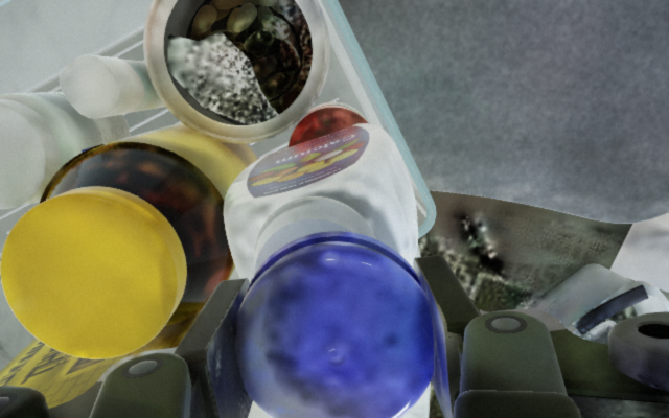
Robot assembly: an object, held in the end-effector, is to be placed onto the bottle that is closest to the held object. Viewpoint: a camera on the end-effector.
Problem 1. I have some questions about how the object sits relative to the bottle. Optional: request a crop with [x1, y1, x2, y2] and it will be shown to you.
[100, 78, 440, 418]
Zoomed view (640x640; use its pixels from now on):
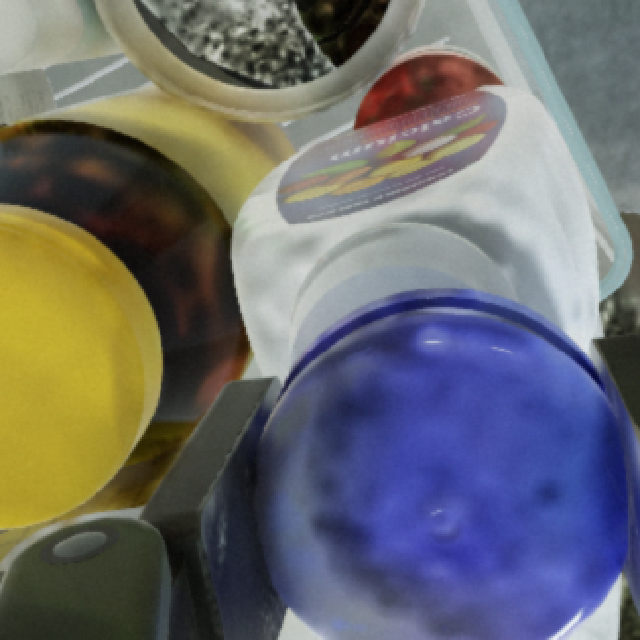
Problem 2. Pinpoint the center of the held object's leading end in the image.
[443, 455]
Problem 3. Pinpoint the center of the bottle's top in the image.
[403, 375]
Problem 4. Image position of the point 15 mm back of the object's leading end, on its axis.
[443, 522]
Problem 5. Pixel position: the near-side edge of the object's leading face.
[450, 286]
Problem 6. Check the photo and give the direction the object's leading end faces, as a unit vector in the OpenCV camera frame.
[0.00, -0.25, 0.97]
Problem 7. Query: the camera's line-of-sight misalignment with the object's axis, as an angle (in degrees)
26 deg
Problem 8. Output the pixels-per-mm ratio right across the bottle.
7.5
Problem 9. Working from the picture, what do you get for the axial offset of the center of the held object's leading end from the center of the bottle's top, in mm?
20.7 mm
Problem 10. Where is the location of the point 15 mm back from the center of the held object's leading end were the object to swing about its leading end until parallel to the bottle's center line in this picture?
[444, 519]
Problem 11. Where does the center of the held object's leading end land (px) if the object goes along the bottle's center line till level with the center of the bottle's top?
[442, 388]
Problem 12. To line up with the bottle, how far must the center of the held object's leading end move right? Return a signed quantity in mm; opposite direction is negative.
-5.3
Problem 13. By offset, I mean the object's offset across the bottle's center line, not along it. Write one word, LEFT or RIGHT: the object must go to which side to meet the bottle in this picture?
LEFT
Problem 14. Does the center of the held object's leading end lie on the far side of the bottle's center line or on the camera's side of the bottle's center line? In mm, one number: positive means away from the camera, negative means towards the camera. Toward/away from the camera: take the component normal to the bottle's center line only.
1.7
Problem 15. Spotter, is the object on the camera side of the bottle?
No
